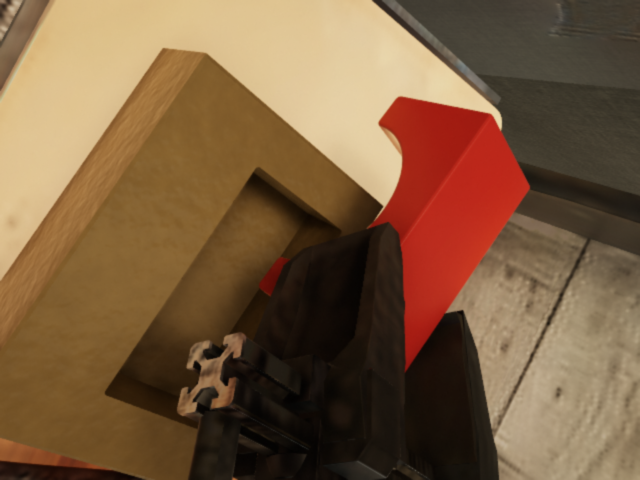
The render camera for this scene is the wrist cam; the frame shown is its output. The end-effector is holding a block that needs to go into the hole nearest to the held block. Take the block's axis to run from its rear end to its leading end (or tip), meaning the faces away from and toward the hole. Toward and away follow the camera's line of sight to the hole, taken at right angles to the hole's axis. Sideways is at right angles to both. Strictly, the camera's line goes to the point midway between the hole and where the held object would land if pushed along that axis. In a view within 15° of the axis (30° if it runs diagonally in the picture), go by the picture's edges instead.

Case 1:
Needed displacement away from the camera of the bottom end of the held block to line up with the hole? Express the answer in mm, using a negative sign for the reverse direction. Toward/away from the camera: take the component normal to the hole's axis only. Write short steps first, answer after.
Leading end at [356, 217], hole at [232, 306]
Gap along the axis ≈ 4.2 mm
Pushed straight in, it lands at [347, 213]
Its miss has a component of 46.6 px further from the camera
Scale that way ≈ 3.12 px/mm
Offset = 46.6 / 3.12 = 14.9 mm
Answer: -14.9

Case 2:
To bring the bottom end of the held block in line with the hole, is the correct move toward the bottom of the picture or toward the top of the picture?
Down

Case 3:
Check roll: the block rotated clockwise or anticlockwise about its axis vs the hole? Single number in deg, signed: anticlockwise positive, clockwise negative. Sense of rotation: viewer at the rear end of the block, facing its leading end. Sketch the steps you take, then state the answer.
Across its leading end, its midline runs from [289, 310] to [420, 129]
Matched to the hole, that would run from [295, 315] to [416, 123]
So it's rolled about 5° clockwise
Answer: -5

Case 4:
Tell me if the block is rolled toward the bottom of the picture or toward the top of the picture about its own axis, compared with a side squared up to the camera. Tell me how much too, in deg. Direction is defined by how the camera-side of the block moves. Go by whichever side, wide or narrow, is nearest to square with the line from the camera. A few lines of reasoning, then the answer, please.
Across its leading end, its midline runs from [289, 310] to [420, 129]
Square to the camera, that would run from [310, 321] to [403, 112]
So it's rolled about 17° toward the top of the picture
Answer: Up, 17 degrees

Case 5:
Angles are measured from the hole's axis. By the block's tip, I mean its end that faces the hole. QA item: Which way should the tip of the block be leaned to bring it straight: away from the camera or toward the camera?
The tip should be leaned 7° away from the camera.

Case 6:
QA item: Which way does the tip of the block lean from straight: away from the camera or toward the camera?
The tip leans 7° toward the camera.

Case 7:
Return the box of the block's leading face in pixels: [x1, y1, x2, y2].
[255, 93, 441, 333]

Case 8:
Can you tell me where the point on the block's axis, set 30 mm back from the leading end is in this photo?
[442, 256]

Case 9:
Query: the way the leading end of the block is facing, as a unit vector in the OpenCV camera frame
[-0.61, -0.32, 0.72]

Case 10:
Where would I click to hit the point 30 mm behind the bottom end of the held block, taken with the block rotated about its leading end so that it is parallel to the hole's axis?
[433, 252]

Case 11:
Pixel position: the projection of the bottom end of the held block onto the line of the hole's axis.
[239, 312]
